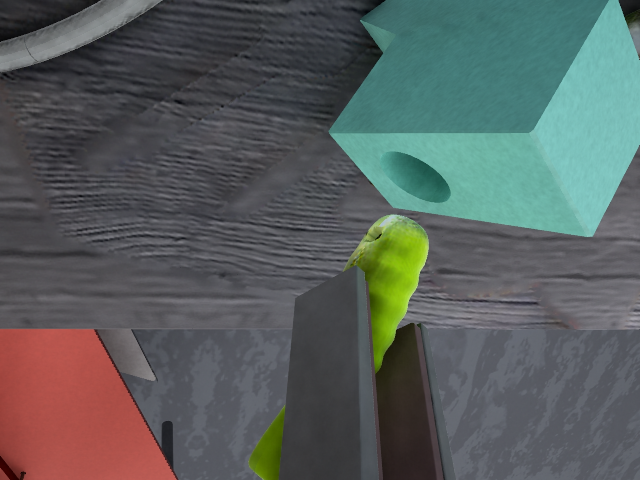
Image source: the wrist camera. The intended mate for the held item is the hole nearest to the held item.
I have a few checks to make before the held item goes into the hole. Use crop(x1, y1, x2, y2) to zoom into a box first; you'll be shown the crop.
crop(270, 80, 540, 350)
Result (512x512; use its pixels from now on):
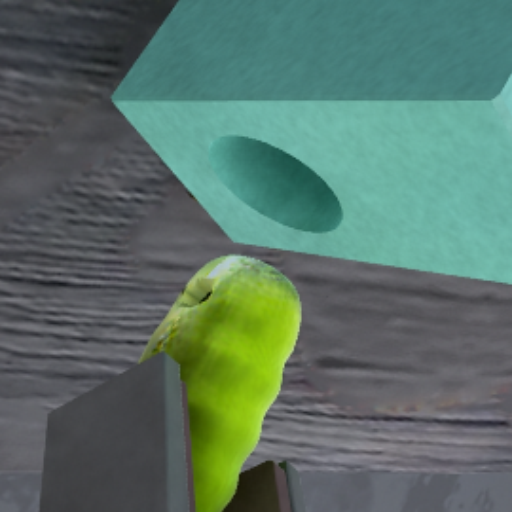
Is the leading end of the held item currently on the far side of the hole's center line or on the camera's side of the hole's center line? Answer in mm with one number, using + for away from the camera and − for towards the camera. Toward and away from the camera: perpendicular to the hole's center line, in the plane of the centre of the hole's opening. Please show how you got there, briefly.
Leading end at (261, 271), hole at (273, 185)
Gap along the axis ≈ 11.6 mm
Pushed straight in, it lands at (299, 210)
Its miss has a component of 8.1 px away from the camera
Scale that way ≈ 2.81 px/mm
Offset = 8.1 / 2.81 = 2.9 mm
Answer: 2.9
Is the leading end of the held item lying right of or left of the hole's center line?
Right
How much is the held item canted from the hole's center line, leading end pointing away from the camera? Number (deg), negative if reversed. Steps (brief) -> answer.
If it were straight, the held item would be seen about 69° from end-on
It's seen about 70° from end-on
Its back end leans 70 - 69 = 1° away from the camera, so its leading end points towards the camera
Answer: -1
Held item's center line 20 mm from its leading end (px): (203, 386)
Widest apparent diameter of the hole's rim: 152 px
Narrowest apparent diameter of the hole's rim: 65 px
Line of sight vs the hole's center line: 65°
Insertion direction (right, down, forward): [0.54, -0.81, 0.25]
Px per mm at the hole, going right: 6.6
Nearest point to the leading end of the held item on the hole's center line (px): (235, 246)
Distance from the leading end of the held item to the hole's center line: 6.0 mm
